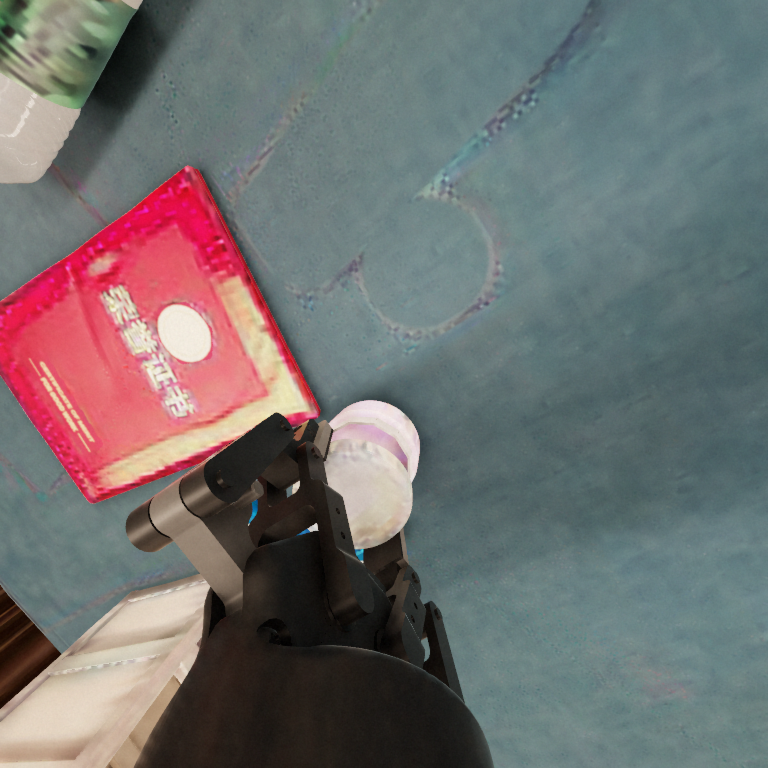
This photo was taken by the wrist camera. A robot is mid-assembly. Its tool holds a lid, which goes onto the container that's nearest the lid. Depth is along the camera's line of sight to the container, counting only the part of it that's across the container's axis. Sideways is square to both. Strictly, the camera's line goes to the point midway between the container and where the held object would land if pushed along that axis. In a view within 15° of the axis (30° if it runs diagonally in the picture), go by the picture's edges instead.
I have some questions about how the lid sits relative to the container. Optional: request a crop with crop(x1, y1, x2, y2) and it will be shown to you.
crop(270, 340, 490, 560)
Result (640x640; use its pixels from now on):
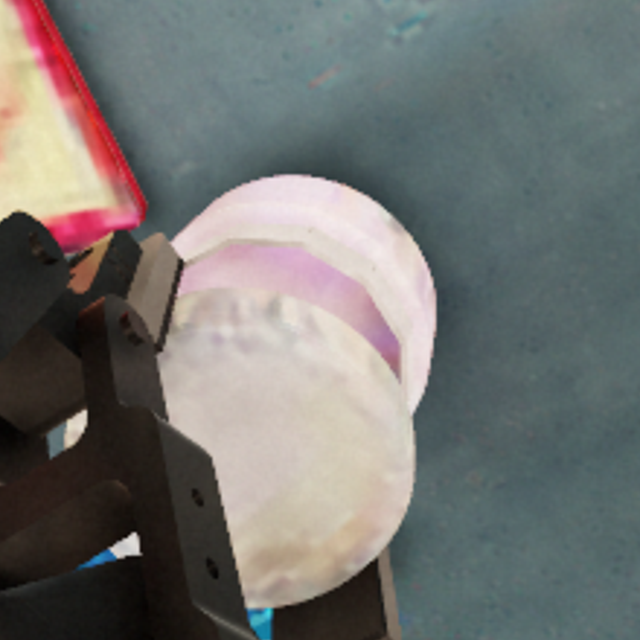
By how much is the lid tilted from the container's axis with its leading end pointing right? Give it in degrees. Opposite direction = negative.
-9
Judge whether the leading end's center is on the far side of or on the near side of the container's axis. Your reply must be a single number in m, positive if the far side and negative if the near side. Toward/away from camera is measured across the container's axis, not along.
0.0041
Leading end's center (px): (243, 436)
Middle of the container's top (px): (272, 366)
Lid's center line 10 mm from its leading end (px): (235, 472)
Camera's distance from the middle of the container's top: 20.5 cm
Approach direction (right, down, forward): [0.20, -0.27, 0.94]
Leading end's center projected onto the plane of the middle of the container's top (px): (269, 385)
